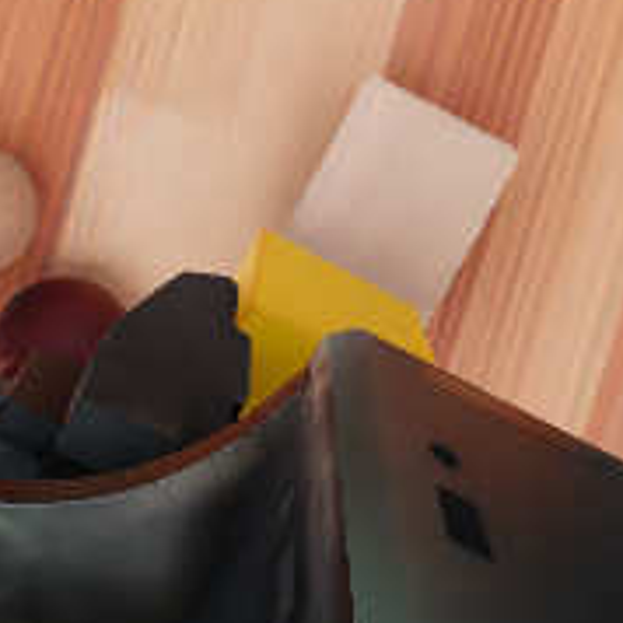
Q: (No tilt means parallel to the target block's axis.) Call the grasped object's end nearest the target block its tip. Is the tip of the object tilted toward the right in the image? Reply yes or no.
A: no
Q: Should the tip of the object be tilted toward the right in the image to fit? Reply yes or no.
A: yes
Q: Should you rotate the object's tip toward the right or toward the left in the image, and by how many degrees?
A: Toward the right, 8°
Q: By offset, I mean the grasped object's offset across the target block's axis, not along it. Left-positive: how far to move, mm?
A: -7 mm
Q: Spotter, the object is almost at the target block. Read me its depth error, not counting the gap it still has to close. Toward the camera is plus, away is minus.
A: -10 mm
